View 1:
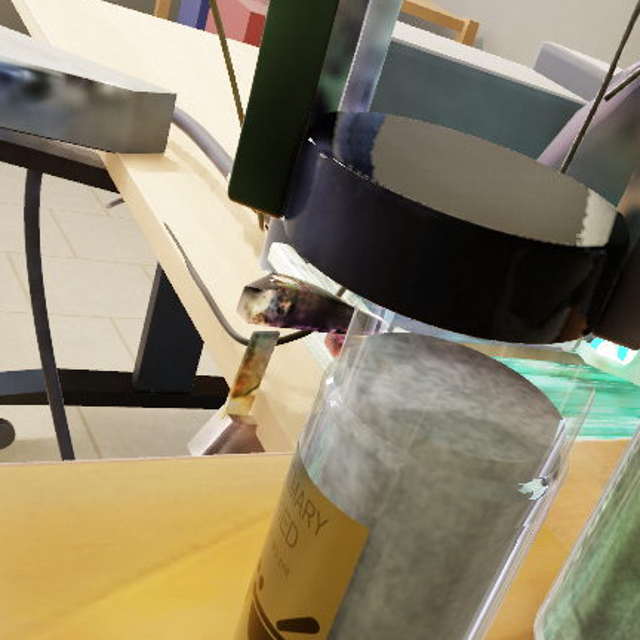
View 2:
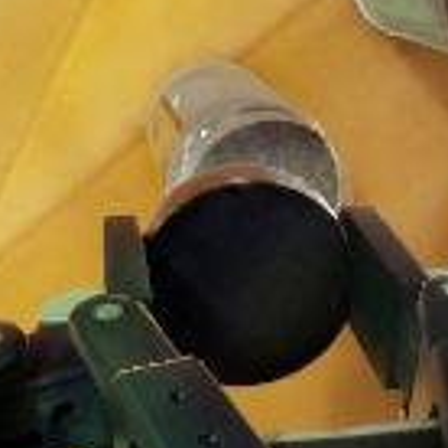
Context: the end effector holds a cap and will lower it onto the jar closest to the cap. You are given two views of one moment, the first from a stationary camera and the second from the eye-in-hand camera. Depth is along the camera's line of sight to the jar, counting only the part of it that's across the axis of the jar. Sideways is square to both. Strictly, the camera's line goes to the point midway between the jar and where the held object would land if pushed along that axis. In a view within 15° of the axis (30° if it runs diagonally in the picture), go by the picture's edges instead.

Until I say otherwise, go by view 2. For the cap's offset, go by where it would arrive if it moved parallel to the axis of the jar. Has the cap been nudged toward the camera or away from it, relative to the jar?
Away from it

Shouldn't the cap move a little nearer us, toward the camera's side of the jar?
Yes

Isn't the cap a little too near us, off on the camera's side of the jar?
No

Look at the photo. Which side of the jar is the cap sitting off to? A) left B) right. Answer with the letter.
A

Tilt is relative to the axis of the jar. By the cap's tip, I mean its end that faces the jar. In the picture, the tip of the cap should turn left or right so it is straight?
left

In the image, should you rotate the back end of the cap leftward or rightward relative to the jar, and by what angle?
Rightward, 4°

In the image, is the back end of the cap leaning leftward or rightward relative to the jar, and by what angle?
Leftward, 4°
